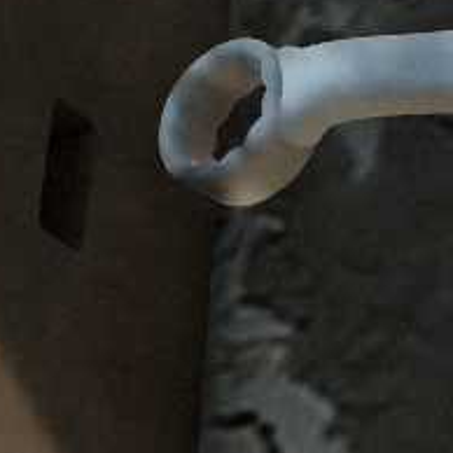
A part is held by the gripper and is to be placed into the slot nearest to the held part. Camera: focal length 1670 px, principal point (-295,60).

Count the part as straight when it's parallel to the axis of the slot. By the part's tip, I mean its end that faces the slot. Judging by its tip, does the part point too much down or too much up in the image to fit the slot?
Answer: down

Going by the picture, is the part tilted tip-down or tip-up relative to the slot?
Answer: tip-down

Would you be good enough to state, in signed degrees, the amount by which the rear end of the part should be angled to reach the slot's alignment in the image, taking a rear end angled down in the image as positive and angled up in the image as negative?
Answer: +7°

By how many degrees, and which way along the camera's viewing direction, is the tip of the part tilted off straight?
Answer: 3° away from the camera

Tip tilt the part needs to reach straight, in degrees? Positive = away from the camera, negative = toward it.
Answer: -3°

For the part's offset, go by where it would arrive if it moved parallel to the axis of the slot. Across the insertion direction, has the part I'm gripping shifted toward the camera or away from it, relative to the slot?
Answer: It has shifted away from the camera.

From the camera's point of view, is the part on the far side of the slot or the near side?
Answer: The far side

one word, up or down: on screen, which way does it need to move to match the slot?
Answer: up
